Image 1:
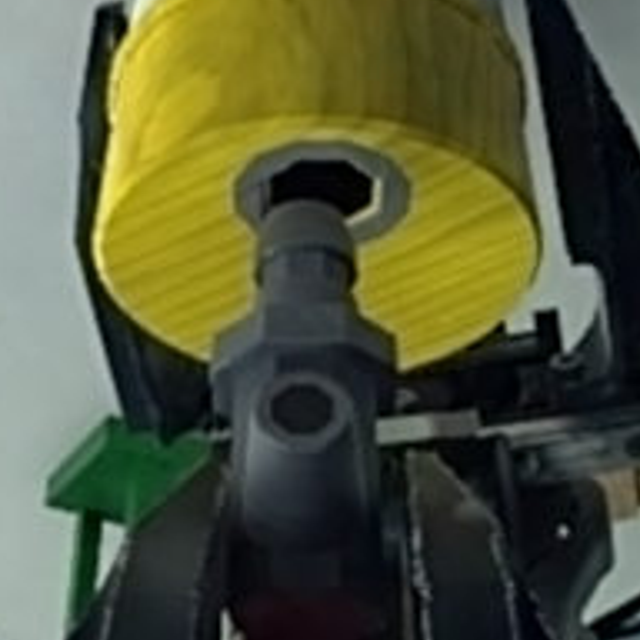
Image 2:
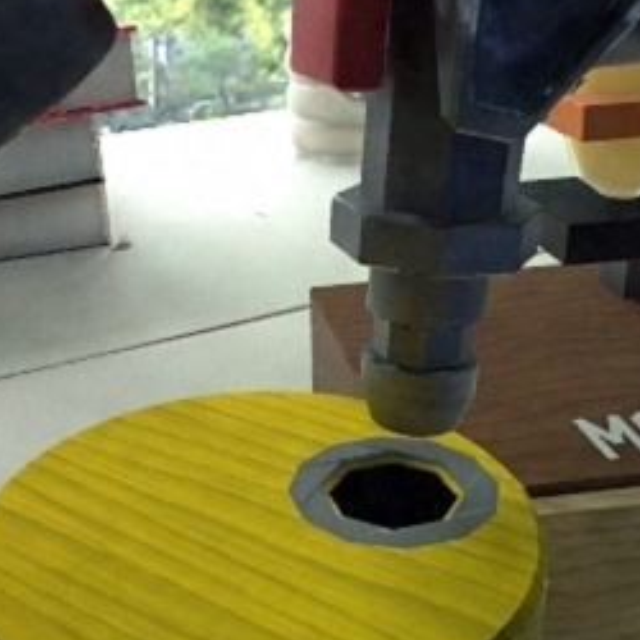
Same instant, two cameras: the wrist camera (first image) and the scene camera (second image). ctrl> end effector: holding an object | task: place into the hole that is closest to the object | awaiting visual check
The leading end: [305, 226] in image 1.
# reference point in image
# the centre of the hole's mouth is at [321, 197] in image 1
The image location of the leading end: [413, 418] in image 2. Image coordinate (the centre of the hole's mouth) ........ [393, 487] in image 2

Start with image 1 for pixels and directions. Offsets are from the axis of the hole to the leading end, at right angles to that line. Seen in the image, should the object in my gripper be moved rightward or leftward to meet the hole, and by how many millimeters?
Rightward, 2.0 mm
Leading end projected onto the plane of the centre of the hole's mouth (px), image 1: [305, 181]
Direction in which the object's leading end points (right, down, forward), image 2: [-0.02, 0.92, 0.39]
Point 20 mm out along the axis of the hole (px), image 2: [395, 316]
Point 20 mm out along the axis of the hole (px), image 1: [323, 333]
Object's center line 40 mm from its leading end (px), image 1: [305, 527]
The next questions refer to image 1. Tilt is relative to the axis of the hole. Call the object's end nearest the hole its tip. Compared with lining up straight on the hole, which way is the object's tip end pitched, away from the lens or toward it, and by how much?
Away from the lens, 5°
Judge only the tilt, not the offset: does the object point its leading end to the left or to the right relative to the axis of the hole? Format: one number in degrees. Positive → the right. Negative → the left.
0
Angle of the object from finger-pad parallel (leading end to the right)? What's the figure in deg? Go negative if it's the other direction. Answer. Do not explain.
0
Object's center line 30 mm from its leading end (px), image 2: [443, 137]
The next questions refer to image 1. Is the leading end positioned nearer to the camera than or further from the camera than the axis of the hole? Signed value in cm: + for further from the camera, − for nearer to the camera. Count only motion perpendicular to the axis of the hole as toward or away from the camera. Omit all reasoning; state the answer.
-0.31
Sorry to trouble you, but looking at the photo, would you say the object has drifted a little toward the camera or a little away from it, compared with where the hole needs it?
toward
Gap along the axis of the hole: 0.69 cm
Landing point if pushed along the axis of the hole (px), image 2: [412, 473]
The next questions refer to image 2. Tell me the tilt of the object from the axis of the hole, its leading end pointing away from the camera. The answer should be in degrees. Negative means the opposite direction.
-2
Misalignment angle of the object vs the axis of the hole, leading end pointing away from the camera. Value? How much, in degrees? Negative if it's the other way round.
-2
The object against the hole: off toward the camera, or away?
away
